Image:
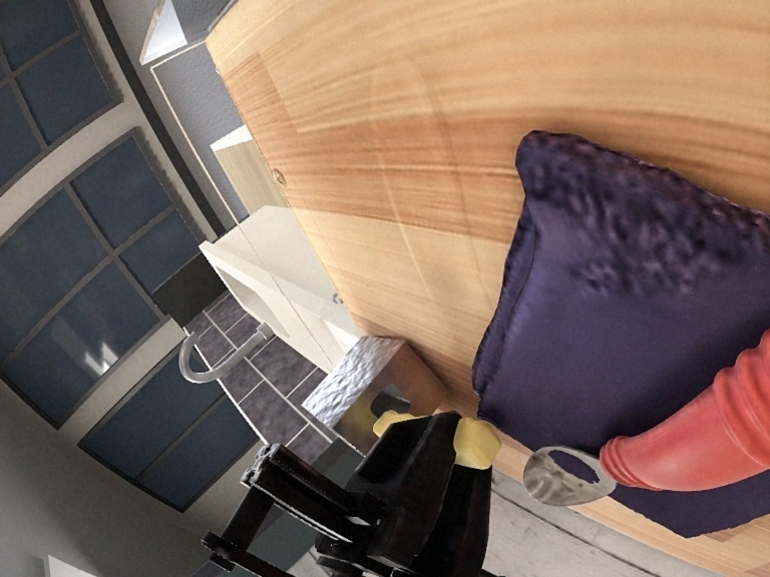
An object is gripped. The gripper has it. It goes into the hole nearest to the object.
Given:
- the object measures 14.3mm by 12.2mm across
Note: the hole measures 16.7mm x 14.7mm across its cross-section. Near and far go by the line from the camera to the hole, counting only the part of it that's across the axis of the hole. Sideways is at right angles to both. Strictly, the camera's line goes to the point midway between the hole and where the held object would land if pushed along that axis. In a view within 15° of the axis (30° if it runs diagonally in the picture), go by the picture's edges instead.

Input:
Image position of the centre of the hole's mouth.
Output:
(390, 406)
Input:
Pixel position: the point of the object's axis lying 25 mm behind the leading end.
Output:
(426, 435)
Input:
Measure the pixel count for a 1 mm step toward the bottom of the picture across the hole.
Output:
2.4
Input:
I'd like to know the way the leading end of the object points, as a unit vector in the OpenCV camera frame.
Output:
[-0.54, 0.20, 0.82]
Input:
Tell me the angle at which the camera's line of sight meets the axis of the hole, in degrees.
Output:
33 degrees
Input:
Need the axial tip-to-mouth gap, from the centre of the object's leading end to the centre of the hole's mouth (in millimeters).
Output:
3.3 mm
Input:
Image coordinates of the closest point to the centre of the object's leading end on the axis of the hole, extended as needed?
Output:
(394, 408)
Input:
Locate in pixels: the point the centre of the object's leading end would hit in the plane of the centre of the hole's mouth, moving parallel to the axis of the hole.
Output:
(383, 426)
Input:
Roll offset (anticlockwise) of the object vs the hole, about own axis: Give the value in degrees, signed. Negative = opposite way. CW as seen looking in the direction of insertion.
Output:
-2
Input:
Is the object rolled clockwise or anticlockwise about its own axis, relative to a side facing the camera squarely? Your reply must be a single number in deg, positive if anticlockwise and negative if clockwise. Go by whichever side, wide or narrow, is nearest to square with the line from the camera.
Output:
-28
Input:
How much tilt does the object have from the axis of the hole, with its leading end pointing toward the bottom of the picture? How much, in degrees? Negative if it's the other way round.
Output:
9
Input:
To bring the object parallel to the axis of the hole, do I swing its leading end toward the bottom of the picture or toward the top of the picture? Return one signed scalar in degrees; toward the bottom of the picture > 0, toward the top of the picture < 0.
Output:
-9
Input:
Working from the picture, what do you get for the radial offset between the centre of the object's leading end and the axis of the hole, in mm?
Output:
8.9 mm
